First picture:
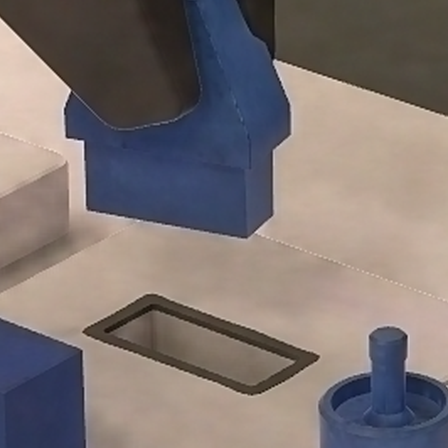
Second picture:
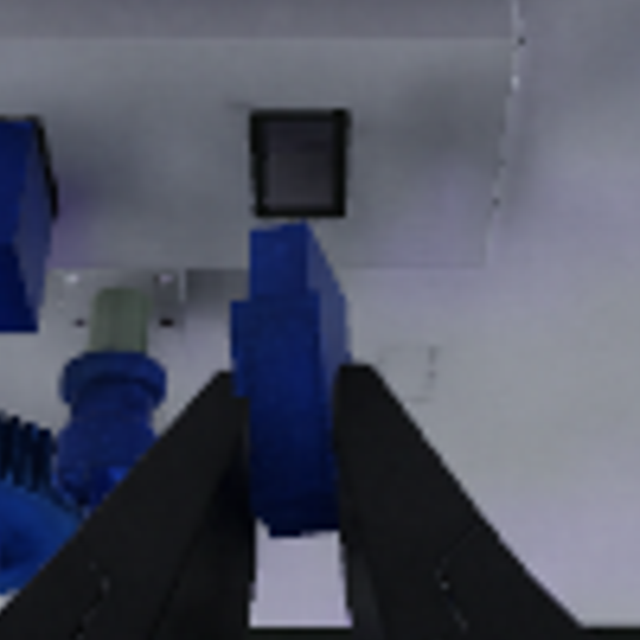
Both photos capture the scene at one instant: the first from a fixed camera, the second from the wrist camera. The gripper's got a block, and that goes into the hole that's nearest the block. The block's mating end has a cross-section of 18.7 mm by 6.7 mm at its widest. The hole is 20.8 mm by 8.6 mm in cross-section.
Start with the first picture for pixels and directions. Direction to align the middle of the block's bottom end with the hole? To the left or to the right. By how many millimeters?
right, 2.1 mm
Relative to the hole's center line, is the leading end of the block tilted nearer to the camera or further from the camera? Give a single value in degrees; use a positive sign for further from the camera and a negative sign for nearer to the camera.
-0.7
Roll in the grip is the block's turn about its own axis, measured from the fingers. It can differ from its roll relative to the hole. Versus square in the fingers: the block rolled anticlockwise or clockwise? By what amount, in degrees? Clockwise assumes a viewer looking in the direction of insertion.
anticlockwise, 11.2°
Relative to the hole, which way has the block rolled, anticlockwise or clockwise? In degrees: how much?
anticlockwise, 14.5°
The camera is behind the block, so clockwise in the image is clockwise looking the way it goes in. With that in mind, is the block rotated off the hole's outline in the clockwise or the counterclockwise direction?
It's rotated off in the counterclockwise direction.
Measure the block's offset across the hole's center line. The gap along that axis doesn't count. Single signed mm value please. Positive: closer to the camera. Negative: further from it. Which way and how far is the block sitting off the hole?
-2.0
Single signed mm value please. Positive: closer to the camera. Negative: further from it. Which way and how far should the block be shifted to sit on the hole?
2.0
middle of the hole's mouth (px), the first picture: (201, 344)
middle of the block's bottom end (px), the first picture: (179, 212)
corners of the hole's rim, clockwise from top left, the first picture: (100, 331), (153, 302), (304, 357), (252, 387)
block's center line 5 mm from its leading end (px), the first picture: (178, 168)
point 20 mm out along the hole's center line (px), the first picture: (199, 170)
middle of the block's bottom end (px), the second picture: (300, 268)
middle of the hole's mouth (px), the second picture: (299, 167)
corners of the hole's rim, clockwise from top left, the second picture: (262, 119), (336, 118), (334, 213), (265, 213)
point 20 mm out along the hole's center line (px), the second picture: (299, 329)
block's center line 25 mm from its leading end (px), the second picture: (301, 503)
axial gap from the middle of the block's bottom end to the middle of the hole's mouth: 14.3 mm
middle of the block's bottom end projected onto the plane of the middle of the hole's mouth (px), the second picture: (300, 154)
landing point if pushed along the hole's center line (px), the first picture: (182, 336)
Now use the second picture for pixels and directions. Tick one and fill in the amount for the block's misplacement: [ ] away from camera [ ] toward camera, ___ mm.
Toward camera, 2.9 mm
